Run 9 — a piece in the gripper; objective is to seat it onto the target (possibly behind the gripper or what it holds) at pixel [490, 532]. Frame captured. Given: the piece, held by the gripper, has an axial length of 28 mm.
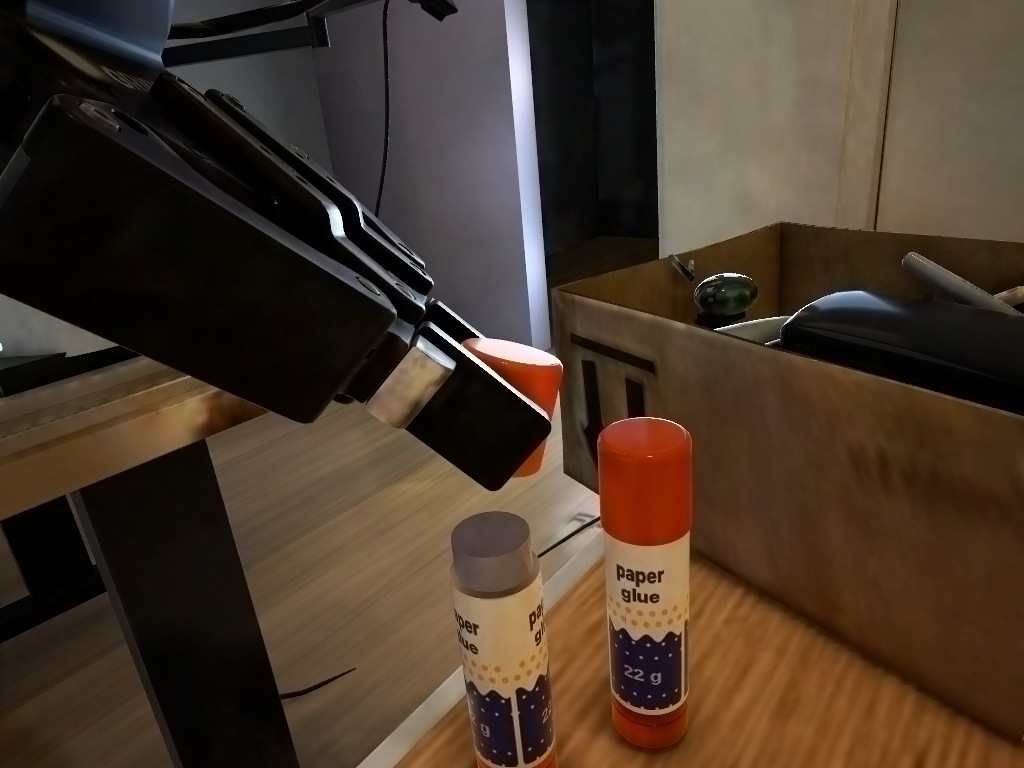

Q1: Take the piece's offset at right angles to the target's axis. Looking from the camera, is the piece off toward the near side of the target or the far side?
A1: Near side

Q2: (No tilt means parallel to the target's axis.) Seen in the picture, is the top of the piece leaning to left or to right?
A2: right

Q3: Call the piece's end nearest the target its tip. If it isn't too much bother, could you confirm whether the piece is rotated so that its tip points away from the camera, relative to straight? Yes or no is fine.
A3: No

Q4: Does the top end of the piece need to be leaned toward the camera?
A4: Yes

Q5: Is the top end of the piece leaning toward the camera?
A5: No

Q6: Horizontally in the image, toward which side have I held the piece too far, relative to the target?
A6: The right.
